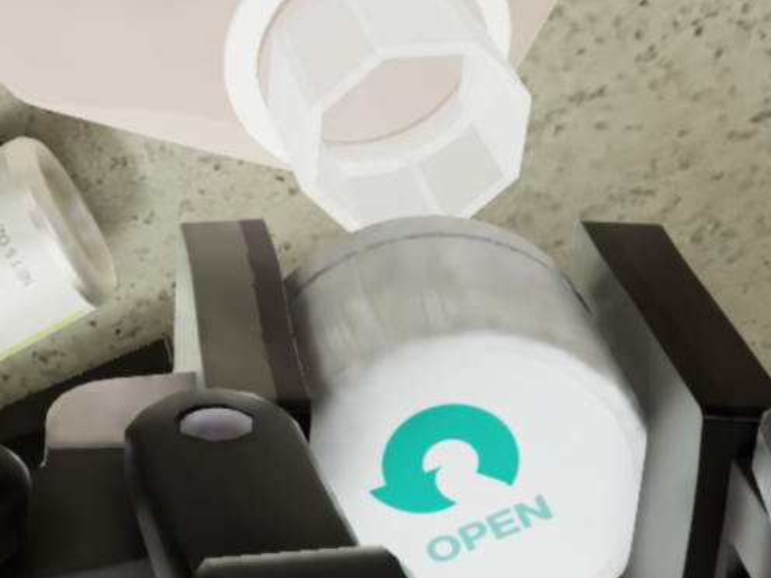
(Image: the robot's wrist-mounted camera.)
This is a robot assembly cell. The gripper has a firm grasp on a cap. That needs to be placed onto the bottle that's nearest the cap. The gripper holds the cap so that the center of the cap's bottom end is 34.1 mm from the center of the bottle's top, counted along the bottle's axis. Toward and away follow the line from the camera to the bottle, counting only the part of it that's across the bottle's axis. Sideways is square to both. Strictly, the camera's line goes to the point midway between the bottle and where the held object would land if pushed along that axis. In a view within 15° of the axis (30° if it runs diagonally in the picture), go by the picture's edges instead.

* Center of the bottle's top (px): [415, 145]
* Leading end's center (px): [419, 375]
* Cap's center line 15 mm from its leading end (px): [447, 460]
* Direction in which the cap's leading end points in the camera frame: [0.03, -0.42, 0.91]
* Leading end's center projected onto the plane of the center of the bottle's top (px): [327, 180]
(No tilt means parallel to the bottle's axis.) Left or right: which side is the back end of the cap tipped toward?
Left
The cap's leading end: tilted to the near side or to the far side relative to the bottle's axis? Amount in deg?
Far side, 12°
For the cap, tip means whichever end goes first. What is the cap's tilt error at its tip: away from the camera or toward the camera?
The tip is off by 12° away from the camera.
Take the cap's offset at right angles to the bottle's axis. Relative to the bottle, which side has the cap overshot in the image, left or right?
Left
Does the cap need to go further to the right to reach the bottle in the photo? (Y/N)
Y
